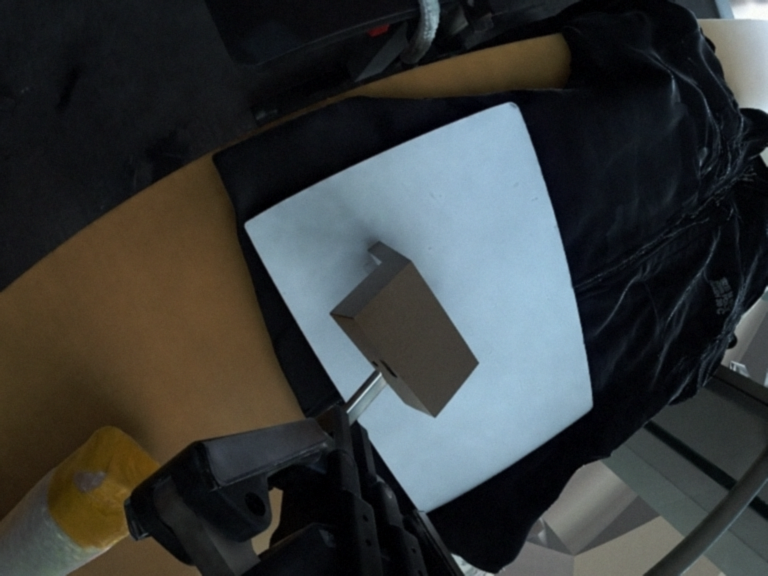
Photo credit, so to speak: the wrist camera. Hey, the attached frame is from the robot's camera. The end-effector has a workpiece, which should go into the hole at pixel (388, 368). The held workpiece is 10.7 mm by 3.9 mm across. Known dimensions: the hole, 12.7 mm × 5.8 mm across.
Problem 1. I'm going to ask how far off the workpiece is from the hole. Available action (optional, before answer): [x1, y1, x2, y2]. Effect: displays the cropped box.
[340, 300, 450, 410]
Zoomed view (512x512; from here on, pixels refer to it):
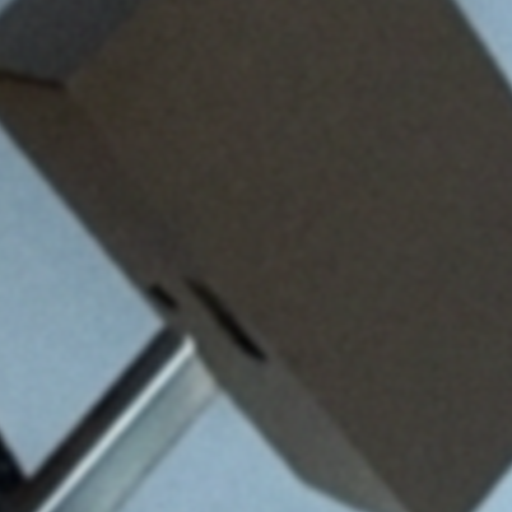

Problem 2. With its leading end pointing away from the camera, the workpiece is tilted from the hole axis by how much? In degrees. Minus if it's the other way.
0.4

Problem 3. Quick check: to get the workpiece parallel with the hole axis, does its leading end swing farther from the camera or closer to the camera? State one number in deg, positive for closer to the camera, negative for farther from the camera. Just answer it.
0.4

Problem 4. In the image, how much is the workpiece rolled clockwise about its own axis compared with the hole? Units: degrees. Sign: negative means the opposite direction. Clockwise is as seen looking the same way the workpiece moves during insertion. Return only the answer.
21.2

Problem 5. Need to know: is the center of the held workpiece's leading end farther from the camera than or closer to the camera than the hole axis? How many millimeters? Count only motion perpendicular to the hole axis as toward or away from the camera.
5 mm closer

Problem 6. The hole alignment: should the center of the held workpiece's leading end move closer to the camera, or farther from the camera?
Farther

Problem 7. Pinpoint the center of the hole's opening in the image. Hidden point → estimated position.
(225, 319)

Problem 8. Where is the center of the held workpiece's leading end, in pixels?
(196, 353)

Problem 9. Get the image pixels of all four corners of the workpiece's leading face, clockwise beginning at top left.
(165, 317), (191, 333), (226, 388), (200, 372)

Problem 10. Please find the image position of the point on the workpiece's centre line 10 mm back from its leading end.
(133, 426)

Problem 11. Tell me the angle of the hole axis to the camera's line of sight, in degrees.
76.1

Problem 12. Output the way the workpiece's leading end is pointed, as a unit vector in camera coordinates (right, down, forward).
[0.63, -0.67, 0.39]

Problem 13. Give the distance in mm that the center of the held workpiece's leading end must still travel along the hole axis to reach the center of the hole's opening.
6 mm

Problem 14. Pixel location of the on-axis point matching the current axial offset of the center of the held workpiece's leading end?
(188, 359)

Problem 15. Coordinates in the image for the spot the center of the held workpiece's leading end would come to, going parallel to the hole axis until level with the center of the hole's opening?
(233, 312)

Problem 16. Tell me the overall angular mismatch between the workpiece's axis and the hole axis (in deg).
1.6

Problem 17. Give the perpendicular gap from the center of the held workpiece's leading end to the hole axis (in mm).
5
